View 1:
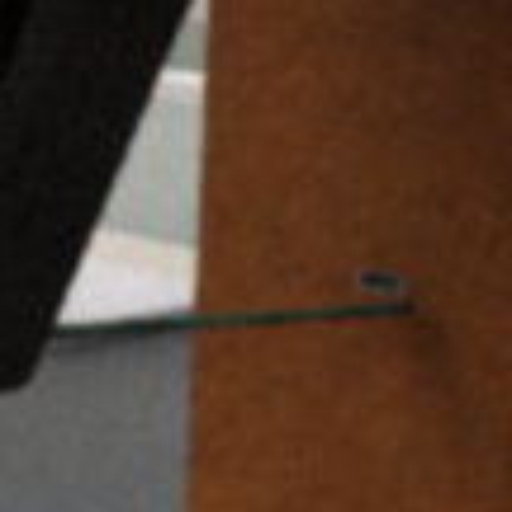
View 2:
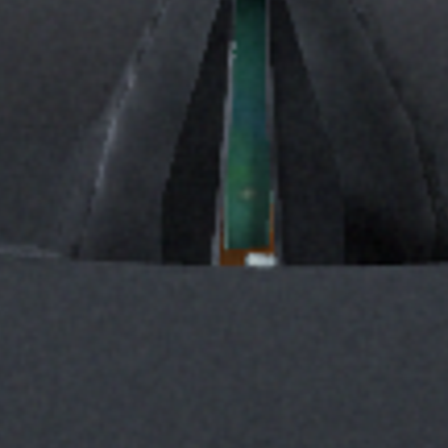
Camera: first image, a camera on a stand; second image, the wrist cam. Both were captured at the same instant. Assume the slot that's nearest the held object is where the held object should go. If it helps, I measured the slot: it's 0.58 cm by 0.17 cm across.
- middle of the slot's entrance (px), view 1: (379, 283)
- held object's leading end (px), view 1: (395, 308)
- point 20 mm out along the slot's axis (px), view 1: (200, 295)
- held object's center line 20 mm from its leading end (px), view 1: (214, 320)
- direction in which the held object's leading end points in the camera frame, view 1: [0.80, -0.12, 0.59]
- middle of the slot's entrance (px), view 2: (273, 261)
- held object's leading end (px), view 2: (246, 245)
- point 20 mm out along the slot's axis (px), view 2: (278, 141)
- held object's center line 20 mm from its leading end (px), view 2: (249, 124)
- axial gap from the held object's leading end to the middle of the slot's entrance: 0.6 mm
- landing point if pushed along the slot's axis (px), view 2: (246, 248)
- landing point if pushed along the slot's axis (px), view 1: (400, 308)

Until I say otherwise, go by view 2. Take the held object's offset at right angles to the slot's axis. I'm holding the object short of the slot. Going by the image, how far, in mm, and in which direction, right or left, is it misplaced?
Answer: 3.1 mm, left

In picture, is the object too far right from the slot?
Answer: No

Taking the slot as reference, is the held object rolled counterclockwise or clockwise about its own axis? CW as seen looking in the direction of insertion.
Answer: counterclockwise

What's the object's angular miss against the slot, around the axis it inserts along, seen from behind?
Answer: 11 degrees counterclockwise

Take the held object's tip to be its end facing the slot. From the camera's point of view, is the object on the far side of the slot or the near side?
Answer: The far side

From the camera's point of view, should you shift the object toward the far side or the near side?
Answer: The near side

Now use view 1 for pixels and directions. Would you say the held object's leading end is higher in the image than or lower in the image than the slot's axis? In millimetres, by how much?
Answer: 2.4 mm lower

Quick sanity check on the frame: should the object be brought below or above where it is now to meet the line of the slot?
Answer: Above
